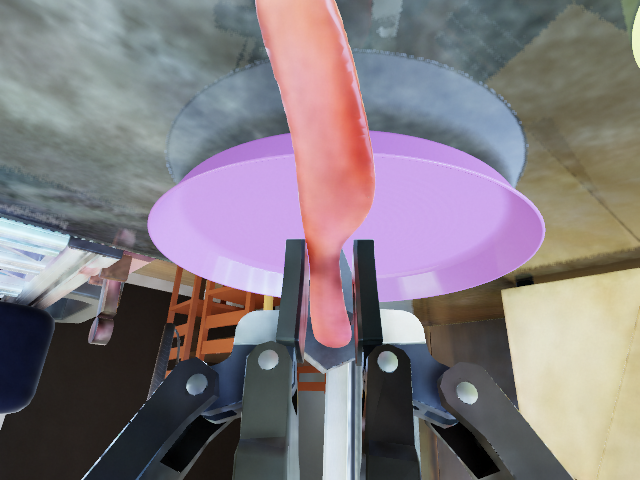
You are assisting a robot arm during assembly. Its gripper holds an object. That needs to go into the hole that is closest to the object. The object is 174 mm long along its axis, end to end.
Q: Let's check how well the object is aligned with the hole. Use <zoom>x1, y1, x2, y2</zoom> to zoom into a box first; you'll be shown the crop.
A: <zoom>260, 280, 410, 430</zoom>
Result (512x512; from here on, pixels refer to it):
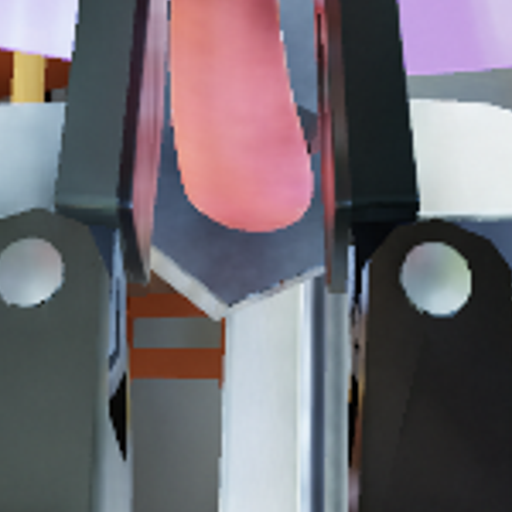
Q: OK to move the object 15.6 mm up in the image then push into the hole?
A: Not yet. Tilt the object's rear end 4.9° right and 14.4° down in the image, pivoting on its leading end. Then make that move, and push it straight in.
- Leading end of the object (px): (249,225)
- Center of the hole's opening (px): (247,125)
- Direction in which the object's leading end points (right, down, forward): [0.04, 0.60, 0.80]
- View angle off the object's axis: 21.6°
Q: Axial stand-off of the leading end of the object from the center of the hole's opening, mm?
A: Can't tell exactly from nearly end-on: probably 0 to 7 mm. A look from the side would help.
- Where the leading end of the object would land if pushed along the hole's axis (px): (249,225)
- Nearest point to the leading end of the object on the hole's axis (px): (247,124)
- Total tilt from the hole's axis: 15.2°
